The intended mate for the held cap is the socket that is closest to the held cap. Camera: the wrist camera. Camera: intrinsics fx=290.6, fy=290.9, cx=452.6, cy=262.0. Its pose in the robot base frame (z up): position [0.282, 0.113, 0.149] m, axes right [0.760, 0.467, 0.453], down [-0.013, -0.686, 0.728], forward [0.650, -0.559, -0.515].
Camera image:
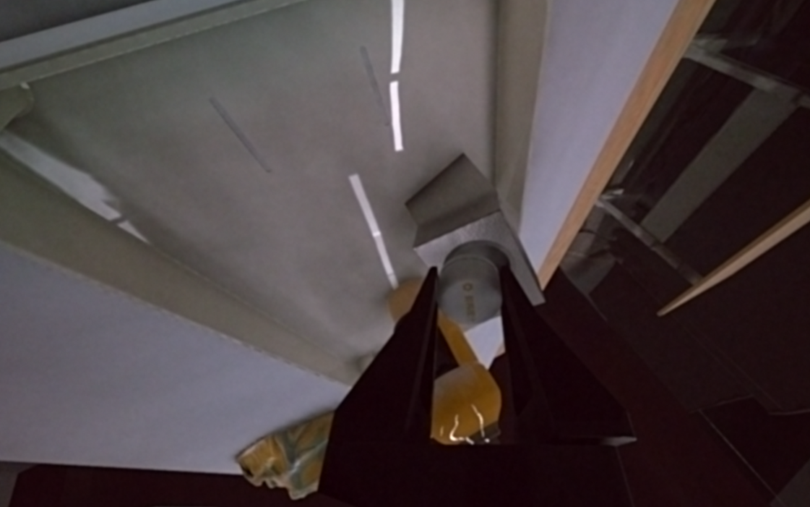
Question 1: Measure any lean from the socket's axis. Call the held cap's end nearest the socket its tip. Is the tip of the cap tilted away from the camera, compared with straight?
Yes
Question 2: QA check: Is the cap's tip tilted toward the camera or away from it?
The tip is tilted 5.5° away from the camera.
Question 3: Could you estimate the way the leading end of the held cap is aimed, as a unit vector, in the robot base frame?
[0.56, -0.09, -0.82]
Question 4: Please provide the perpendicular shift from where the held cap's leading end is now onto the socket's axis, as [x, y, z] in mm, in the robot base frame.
[7.9, -3.6, 5.0]
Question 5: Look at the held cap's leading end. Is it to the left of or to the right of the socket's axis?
left
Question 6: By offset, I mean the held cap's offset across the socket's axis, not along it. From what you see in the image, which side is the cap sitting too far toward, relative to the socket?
The left
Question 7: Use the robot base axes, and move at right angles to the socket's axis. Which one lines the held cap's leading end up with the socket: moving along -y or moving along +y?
-y
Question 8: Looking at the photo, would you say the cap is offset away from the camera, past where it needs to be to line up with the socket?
No
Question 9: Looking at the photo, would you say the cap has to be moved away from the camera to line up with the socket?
Yes
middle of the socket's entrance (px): [479, 270]
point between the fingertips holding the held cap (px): [469, 273]
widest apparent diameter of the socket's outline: 63 px
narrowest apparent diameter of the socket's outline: 48 px
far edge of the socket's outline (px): [479, 292]
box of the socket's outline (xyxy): [447, 244, 510, 292]
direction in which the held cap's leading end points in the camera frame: [0.01, -0.54, 0.84]
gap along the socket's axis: 16 mm
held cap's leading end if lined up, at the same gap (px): [480, 289]
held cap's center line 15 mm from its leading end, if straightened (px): [469, 300]
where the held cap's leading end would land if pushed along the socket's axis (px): [468, 259]
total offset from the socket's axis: 10 mm
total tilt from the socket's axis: 5.6 deg
